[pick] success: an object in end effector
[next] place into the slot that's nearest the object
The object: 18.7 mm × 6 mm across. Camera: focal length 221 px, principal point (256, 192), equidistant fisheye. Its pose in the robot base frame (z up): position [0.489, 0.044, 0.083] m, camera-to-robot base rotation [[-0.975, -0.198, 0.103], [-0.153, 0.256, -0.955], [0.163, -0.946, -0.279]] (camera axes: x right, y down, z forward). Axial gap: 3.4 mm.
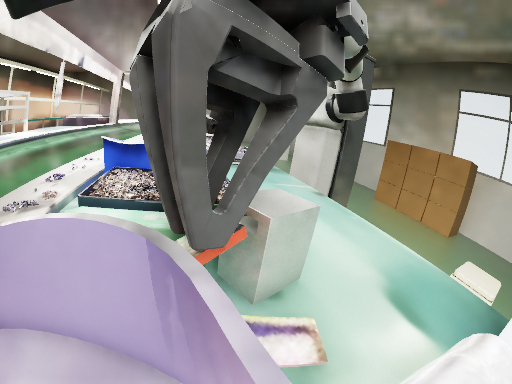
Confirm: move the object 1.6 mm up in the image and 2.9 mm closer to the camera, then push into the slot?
Not yet. Tilt the object's tail end 16.1° up in the image and 9.2° closer to the camera, pivoting on its leading end. Roll it 10.2° clockwise, as seen from its tail end. Then make that move, and push it straight in.
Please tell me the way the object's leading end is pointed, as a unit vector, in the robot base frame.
[-0.56, -0.76, 0.32]
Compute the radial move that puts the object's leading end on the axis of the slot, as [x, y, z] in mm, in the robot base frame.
[-1.2, 0.9, 2.9]
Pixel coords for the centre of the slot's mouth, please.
(242, 220)
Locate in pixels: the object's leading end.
(234, 225)
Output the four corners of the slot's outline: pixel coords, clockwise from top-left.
(230, 205), (258, 221), (256, 235), (229, 218)
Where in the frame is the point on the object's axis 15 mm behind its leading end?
(207, 241)
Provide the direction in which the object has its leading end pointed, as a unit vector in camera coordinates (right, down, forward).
[0.72, -0.38, 0.58]
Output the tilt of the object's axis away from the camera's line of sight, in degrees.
63.7
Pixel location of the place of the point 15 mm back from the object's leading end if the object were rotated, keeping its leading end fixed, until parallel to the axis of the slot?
(206, 231)
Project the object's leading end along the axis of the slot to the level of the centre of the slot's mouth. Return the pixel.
(239, 224)
